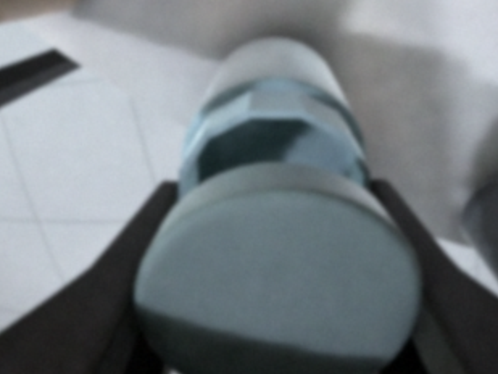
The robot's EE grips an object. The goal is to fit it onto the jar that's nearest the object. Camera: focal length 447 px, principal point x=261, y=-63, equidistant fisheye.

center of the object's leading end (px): x=276, y=268
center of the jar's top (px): x=273, y=197
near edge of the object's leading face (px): x=275, y=159
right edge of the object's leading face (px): x=395, y=258
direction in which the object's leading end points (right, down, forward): [0.00, 0.23, 0.97]
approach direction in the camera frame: [0.03, 0.06, 1.00]
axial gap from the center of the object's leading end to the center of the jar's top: 9.7 mm
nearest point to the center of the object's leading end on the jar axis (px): x=273, y=224
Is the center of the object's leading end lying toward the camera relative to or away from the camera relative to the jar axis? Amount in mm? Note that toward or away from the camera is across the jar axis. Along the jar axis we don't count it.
9.8 mm away
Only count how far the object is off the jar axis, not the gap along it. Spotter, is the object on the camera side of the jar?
No
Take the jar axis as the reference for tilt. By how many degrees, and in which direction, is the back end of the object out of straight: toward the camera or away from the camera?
10°, toward the camera
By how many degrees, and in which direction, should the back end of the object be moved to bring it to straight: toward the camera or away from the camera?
10°, away from the camera
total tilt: 10°
